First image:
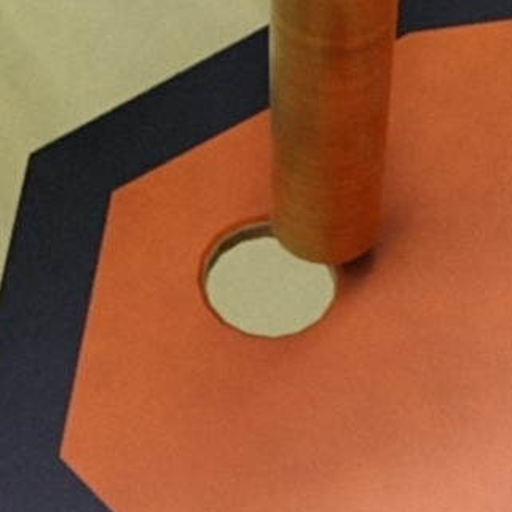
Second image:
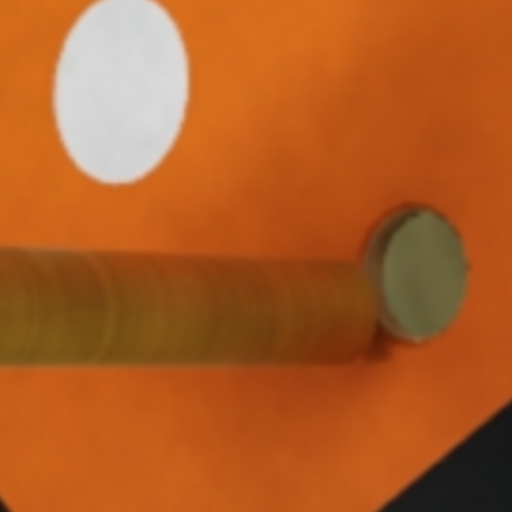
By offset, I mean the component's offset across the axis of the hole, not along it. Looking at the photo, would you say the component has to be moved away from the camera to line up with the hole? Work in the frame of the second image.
No

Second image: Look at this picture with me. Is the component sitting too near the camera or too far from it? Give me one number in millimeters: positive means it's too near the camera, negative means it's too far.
-3.8 mm

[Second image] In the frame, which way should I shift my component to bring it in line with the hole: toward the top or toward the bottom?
top
